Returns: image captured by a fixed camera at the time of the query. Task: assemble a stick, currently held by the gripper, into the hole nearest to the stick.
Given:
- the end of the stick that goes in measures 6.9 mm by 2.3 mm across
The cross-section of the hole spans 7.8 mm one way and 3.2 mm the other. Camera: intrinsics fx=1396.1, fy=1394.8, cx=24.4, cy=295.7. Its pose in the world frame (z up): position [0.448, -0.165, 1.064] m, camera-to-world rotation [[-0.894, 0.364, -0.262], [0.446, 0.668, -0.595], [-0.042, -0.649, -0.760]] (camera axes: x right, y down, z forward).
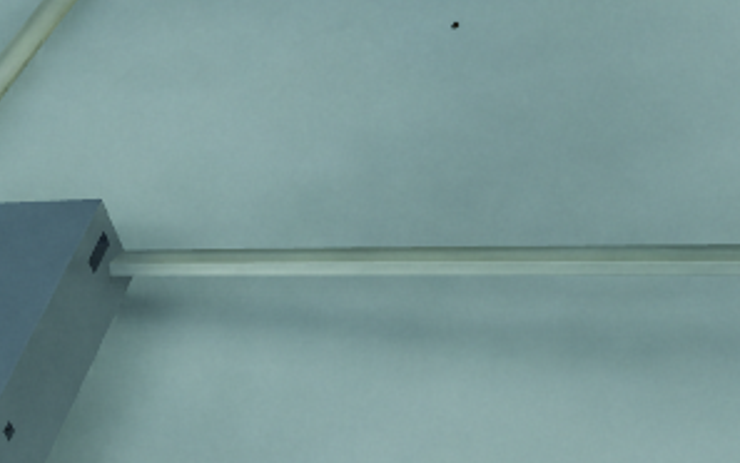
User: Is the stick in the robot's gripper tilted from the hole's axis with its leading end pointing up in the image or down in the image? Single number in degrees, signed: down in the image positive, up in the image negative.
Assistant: -1
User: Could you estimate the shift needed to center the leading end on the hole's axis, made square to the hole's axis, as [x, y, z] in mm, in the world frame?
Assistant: [1.7, -0.2, 3.4]
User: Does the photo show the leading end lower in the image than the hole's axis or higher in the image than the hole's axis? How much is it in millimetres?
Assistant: 2 mm lower
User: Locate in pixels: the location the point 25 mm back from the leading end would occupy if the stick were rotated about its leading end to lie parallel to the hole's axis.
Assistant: (254, 260)
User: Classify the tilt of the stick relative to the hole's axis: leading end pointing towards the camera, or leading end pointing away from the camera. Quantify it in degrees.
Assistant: 0 degrees
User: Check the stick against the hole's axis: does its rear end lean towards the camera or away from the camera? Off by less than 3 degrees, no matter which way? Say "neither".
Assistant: neither
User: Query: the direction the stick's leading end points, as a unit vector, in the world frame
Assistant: [0.62, -0.70, -0.36]
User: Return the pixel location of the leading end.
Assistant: (117, 262)
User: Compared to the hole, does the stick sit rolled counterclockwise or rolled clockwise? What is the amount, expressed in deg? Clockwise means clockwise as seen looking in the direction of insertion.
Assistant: Hard to tell from this view: probably between 41 degrees clockwise and 12 degrees clockwise. A closer look or another angle would help.
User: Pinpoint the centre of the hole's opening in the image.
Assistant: (99, 252)
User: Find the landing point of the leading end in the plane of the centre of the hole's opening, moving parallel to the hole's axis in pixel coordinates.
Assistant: (108, 262)
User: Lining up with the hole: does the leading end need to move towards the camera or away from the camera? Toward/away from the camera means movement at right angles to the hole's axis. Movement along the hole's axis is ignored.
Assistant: towards
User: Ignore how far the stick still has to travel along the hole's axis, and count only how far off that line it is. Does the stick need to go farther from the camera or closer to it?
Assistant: Closer to the camera, by 3 mm.
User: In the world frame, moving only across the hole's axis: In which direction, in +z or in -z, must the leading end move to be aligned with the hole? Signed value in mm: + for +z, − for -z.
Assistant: 3
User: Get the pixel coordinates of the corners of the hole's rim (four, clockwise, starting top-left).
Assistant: (103, 229), (109, 243), (94, 274), (87, 261)
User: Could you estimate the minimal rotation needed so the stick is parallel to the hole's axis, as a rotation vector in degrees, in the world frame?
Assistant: [0, 0, 1]
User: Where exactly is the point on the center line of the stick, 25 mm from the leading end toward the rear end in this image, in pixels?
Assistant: (254, 262)
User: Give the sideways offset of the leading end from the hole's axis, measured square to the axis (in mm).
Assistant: 4
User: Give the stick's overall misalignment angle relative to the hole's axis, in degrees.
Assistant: 1
